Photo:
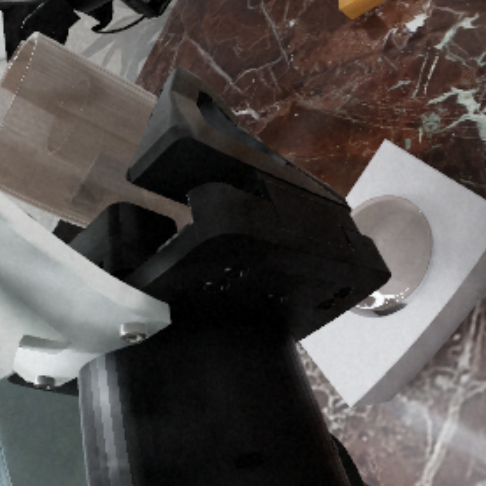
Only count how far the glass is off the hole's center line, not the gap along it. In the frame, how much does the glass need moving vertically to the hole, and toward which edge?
3.0 mm, toward the bottom edge
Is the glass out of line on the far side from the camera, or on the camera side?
On the camera side, 4.9 mm.
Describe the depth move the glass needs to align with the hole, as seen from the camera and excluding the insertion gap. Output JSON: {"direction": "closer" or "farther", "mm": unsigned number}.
{"direction": "farther", "mm": 4.9}
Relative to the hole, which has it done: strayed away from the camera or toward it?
toward
